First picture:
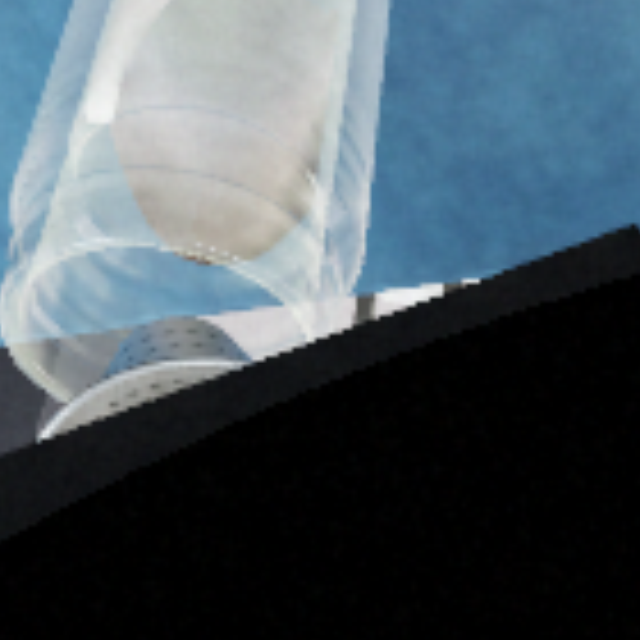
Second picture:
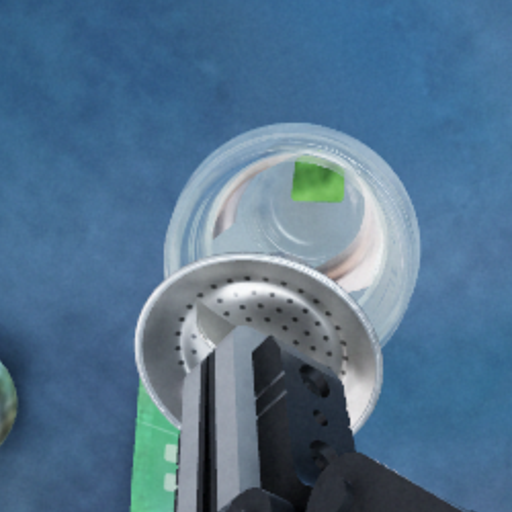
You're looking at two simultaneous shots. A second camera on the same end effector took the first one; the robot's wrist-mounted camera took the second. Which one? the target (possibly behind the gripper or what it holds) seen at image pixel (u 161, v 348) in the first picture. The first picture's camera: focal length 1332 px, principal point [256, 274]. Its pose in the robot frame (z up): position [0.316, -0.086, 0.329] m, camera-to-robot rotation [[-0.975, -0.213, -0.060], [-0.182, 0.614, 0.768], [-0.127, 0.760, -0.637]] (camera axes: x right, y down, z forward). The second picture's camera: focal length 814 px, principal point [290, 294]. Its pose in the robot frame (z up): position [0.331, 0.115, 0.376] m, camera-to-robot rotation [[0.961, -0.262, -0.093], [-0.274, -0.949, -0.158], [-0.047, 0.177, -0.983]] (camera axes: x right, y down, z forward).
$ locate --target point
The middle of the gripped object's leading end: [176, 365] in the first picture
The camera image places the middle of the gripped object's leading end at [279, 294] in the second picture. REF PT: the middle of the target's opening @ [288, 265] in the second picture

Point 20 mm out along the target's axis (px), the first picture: [139, 450]
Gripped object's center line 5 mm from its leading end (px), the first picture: [179, 386]
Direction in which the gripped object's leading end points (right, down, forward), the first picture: [-0.12, -0.58, 0.81]
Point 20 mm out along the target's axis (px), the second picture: [283, 280]
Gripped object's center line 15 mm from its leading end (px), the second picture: [267, 331]
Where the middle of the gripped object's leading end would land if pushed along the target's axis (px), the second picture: [281, 289]
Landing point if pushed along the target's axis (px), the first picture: [183, 335]
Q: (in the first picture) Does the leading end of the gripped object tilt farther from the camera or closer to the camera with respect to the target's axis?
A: Farther
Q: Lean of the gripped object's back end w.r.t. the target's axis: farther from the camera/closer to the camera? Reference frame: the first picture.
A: Closer
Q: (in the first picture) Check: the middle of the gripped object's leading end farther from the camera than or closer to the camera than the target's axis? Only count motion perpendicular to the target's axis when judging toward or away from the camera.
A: Closer
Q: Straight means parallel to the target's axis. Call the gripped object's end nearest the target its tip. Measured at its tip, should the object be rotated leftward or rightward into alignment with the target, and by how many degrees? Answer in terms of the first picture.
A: Rightward, 11°
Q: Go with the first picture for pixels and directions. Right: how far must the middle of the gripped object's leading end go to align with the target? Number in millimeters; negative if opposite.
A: -3
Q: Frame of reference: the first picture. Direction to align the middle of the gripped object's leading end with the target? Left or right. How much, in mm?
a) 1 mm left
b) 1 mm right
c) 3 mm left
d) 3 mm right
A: c
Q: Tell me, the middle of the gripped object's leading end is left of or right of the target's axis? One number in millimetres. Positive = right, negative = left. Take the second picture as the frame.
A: -2
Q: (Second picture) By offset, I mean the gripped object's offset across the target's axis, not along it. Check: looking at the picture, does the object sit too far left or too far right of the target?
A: Too far left
